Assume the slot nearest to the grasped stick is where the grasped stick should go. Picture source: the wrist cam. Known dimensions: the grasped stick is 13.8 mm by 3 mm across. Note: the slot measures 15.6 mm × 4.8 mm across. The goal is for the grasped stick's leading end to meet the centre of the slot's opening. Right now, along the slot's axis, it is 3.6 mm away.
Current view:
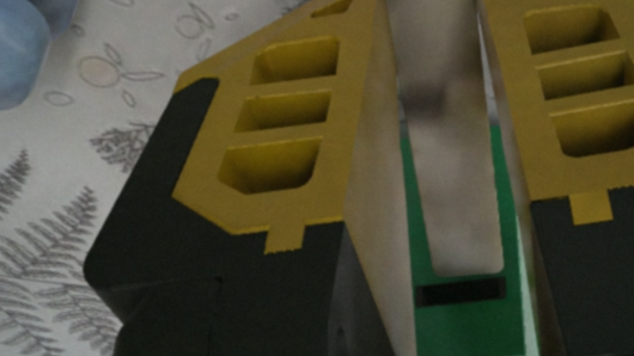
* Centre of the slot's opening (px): (460, 292)
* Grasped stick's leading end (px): (468, 270)
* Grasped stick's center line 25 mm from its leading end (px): (456, 184)
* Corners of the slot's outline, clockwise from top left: (422, 286), (498, 278), (499, 297), (421, 306)
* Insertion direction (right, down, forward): [0.21, 0.73, 0.65]
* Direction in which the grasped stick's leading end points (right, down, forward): [0.13, 0.73, 0.67]
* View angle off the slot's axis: 38 deg
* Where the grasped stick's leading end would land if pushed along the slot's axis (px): (471, 281)
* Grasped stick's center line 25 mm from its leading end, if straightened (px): (445, 184)

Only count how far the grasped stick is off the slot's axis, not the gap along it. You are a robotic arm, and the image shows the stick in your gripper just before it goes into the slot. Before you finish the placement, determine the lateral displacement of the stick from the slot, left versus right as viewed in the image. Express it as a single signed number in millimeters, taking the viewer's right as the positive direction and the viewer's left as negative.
+3 mm

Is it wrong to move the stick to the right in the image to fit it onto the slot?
Yes

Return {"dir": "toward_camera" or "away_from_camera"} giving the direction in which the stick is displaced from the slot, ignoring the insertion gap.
{"dir": "away_from_camera"}

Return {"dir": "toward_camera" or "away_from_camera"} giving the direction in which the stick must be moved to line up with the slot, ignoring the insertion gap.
{"dir": "toward_camera"}

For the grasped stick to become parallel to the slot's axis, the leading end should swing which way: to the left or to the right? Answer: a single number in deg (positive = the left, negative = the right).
-4

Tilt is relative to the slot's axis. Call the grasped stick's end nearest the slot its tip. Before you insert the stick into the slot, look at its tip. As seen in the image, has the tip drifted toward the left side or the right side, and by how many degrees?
The left side, 4 degrees

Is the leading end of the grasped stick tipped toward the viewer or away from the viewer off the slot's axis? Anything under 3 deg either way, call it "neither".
neither
